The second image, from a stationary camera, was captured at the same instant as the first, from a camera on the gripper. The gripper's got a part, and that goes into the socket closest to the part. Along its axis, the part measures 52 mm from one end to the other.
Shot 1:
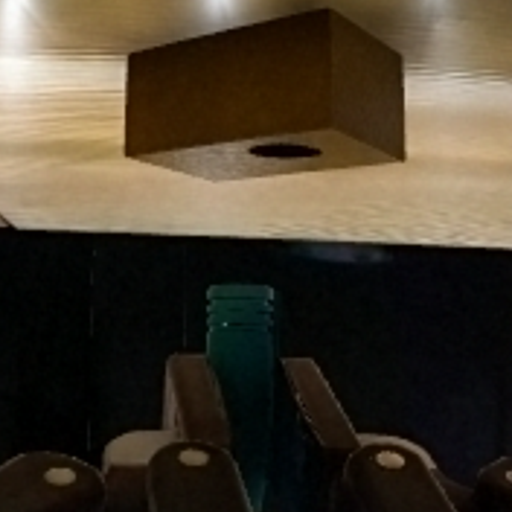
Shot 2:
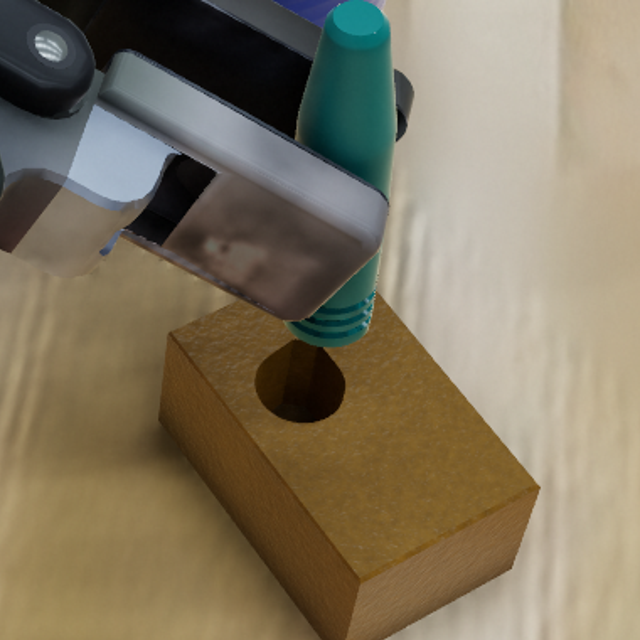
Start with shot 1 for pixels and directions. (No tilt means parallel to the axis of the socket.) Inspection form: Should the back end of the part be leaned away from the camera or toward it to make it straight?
The back end should be leaned 3° away from the camera.
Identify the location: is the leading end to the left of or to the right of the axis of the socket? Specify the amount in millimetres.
Left, 7.4 mm
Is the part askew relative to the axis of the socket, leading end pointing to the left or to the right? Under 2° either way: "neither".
neither
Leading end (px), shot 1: (244, 287)
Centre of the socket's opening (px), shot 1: (285, 151)
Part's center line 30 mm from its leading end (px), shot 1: (238, 450)
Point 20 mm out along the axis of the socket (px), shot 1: (284, 257)
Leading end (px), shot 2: (327, 308)
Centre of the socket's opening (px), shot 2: (301, 380)
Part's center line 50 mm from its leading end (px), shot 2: (358, 27)
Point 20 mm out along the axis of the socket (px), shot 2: (318, 291)
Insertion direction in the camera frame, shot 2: [-0.12, 0.60, 0.79]
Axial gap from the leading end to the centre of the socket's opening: 25.8 mm
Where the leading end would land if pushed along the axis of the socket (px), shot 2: (304, 424)
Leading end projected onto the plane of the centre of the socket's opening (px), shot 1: (247, 151)
